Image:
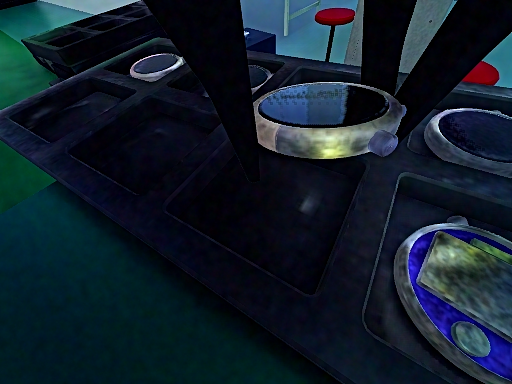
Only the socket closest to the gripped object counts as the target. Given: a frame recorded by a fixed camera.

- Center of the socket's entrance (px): (268, 183)
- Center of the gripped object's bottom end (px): (316, 126)
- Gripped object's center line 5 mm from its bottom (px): (318, 111)
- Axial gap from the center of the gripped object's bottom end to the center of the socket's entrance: 22.1 mm
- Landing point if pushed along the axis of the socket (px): (308, 170)
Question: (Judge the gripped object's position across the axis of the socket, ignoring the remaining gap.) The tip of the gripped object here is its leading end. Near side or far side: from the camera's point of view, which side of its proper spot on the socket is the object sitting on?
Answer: Far side
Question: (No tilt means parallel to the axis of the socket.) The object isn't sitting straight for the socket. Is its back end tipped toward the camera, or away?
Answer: Away
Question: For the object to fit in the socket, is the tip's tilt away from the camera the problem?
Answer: No
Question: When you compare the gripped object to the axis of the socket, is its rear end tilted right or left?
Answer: Left
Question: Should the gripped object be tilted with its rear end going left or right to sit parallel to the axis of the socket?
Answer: Right
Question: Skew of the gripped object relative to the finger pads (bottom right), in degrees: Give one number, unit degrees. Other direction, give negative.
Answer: -0.1
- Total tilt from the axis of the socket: 12.2 degrees
